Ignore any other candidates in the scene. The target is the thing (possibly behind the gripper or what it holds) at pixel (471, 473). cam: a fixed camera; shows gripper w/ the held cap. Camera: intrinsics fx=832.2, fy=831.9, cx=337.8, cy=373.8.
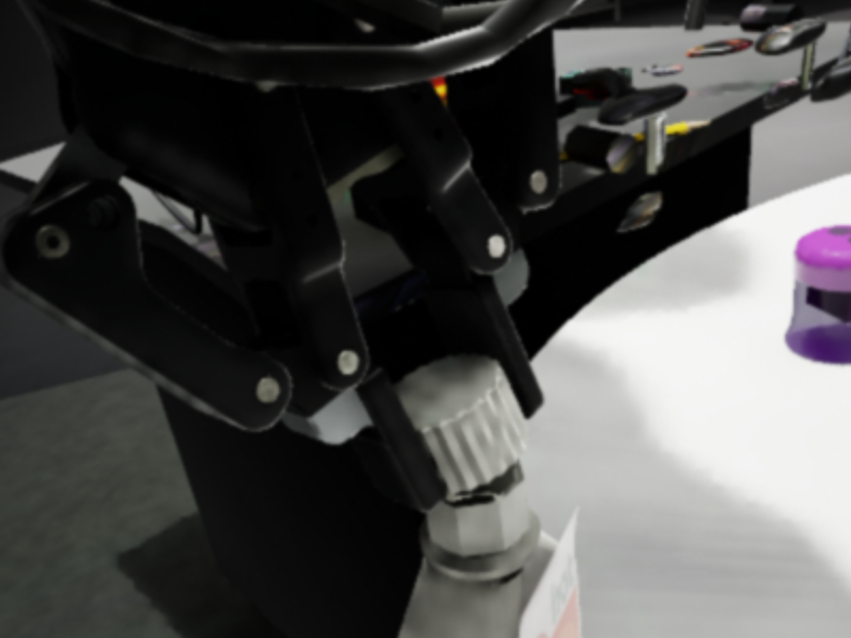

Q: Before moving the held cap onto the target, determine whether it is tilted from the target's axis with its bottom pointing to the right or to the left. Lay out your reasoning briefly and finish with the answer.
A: Bottom at (465, 451)
10 mm back along its center line: (449, 419)
If it were straight, that would be at (460, 418)
The difference has a component of 10.6 px to the left
At about 4.18 px/mm, that's 10.6 / 4.18 = 2.5 mm
Its tail end leans asin(2.5 / 10) = 14° that way, so its bottom points to the right
Answer: Right
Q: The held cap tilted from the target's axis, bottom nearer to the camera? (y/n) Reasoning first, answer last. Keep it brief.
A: Bottom at (465, 451)
10 mm back along its center line: (449, 419)
If it were straight, that would be at (460, 418)
The difference has a component of 0.9 px further from the camera
At about 2.26 px/mm, that's 0.9 / 2.26 = 0.4 mm
Its tail end leans asin(0.4 / 10) = 2° that way, so its bottom points nearer to the camera
Answer: Yes
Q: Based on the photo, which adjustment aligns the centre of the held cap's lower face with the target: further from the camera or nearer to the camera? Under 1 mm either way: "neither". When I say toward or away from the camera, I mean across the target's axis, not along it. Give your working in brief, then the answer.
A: Bottom at (465, 451), target at (471, 473)
Gap along the axis ≈ 9.8 mm
Pushed straight on, it lands at (469, 483)
Its miss has a component of 9.1 px nearer to the camera
Scale that way ≈ 2.4 px/mm
Offset = 9.1 / 2.4 = 3.8 mm
Answer: Further
